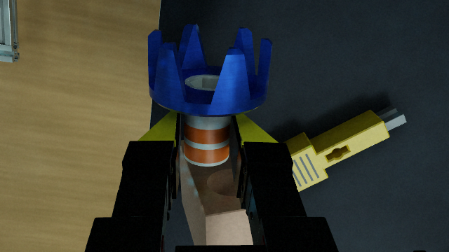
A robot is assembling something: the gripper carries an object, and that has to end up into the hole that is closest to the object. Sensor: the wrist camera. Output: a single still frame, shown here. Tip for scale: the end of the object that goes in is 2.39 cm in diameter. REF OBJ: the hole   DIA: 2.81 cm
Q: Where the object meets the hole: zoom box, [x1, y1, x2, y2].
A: [80, 0, 330, 250]
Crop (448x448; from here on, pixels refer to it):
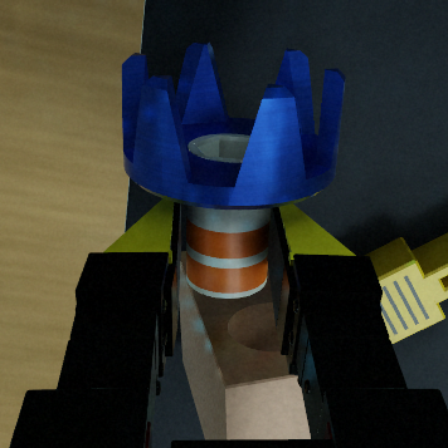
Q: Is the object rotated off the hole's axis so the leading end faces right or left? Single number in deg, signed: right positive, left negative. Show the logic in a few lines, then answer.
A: Leading end at (226, 278)
50 mm back along its center line: (232, 115)
If it were straight, that would be at (222, 114)
The difference has a component of 10.1 px right
At about 3.73 px/mm, that's 10.1 / 3.73 = 2.7 mm
Its back end leans asin(2.7 / 50) = 3° that way, so its leading end points left
Answer: -3
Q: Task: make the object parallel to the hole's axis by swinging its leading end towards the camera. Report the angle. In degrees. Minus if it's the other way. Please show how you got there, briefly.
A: If it were straight, the object would be seen about 62° from end-on
It's seen about 60° from end-on
Its back end leans 62 - 60 = 2° towards the camera, so its leading end points away from the camera
Answer: 2
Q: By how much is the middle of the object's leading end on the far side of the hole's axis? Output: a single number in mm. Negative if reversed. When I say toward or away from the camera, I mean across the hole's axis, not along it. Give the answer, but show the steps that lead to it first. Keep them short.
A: Leading end at (226, 278), hole at (272, 325)
Gap along the axis ≈ 18.0 mm
Pushed straight in, it lands at (228, 329)
Its miss has a component of 3.1 px towards the camera
Scale that way ≈ 1.74 px/mm
Offset = 3.1 / 1.74 = 1.8 mm
Answer: -1.8
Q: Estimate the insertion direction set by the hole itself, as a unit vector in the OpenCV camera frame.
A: [0.00, 0.91, 0.41]
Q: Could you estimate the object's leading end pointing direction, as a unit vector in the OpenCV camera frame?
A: [-0.05, 0.90, 0.43]
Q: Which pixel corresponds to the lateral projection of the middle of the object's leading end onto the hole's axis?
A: (273, 274)
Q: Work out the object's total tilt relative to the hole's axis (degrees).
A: 3 deg
